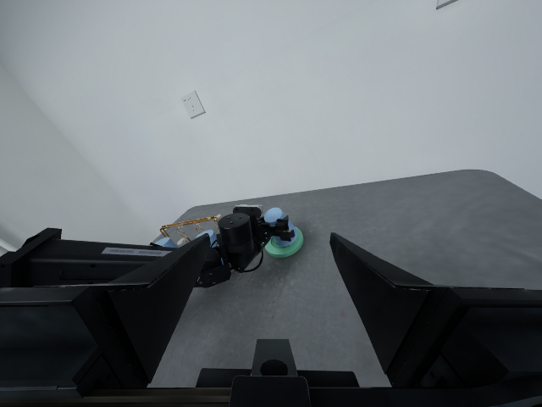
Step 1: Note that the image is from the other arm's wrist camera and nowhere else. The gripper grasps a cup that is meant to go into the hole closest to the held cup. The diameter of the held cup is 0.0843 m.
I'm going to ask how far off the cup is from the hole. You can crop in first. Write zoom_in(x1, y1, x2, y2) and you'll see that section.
zoom_in(230, 190, 330, 290)
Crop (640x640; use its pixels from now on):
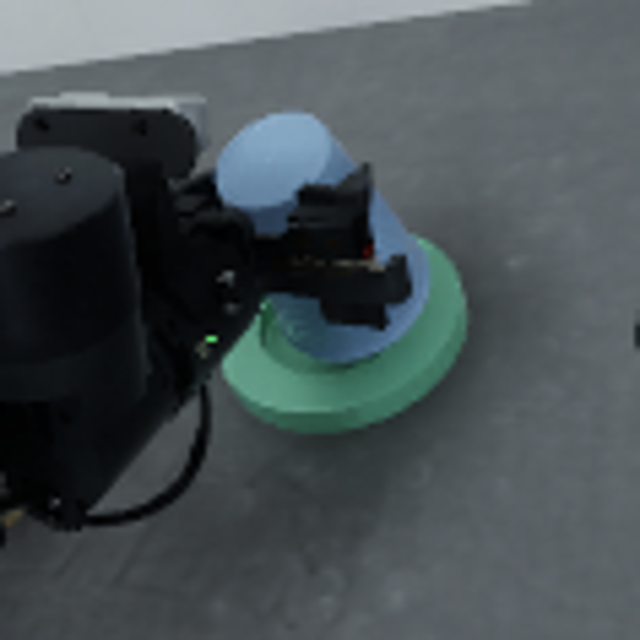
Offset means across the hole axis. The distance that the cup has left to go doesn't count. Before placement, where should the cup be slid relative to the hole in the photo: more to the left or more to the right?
It should be slid more to the left.
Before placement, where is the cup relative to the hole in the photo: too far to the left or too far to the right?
It's too far to the right.
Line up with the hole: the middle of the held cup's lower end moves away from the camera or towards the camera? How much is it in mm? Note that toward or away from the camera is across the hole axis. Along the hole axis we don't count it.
Hard to tell from this view: somewhere between 0.0 mm and 18.0 mm away. I'd look again from closer, or from another side.
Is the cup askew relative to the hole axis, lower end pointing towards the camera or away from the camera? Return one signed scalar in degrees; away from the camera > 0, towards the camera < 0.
10
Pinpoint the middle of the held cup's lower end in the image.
(352, 289)
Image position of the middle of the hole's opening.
(335, 310)
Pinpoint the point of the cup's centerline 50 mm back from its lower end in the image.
(317, 232)
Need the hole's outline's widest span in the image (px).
164 px
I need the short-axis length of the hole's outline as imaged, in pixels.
111 px
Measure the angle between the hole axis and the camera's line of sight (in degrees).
49°
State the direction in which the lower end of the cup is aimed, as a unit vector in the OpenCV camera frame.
[0.39, 0.68, 0.62]
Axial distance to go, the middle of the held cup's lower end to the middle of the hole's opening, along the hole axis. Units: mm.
Unclear at this size: roughly 0 to 36 mm. A closer look would settle it.
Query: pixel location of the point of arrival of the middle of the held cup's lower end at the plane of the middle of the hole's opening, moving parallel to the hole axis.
(360, 312)
